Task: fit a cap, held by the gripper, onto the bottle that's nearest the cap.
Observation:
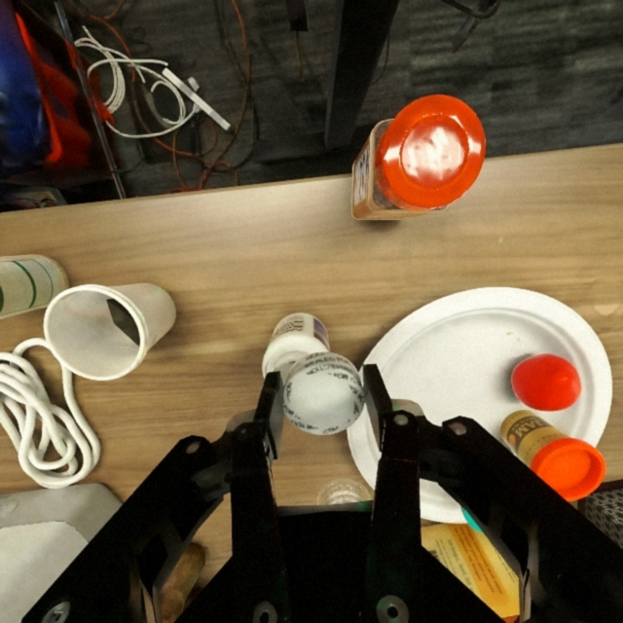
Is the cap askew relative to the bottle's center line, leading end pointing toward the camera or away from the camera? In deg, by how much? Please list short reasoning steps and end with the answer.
If it were straight, the cap would be seen about 27° from end-on
It's seen about 33° from end-on
Its rear end leans 33 - 27 = 6° away from the camera, so its leading end points toward the camera
=> Toward, 6 deg
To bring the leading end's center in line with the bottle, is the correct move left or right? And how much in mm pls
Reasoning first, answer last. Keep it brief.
Leading end at (322, 383), bottle at (295, 383)
Gap along the axis ≈ 17.5 mm
Pushed straight on, it lands at (321, 369)
Its miss has a component of 25.8 px right
Scale that way ≈ 1.71 px/mm
Offset = 25.8 / 1.71 = 15.1 mm
=> Left, 15.1 mm
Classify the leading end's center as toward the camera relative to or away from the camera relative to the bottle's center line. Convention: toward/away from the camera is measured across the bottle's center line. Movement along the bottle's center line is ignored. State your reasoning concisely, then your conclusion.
Leading end at (322, 383), bottle at (295, 383)
Gap along the axis ≈ 17.5 mm
Pushed straight on, it lands at (321, 369)
Its miss has a component of 14.7 px toward the camera
Scale that way ≈ 1.57 px/mm
Offset = 14.7 / 1.57 = 9.4 mm
=> Toward
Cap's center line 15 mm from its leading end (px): (323, 401)
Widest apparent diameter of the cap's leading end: 74 px
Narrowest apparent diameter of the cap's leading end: 63 px
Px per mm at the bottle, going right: 1.7
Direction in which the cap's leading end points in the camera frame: [0.00, -0.33, 0.94]
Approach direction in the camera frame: [0.00, -0.24, 0.97]
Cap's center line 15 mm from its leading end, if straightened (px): (323, 398)
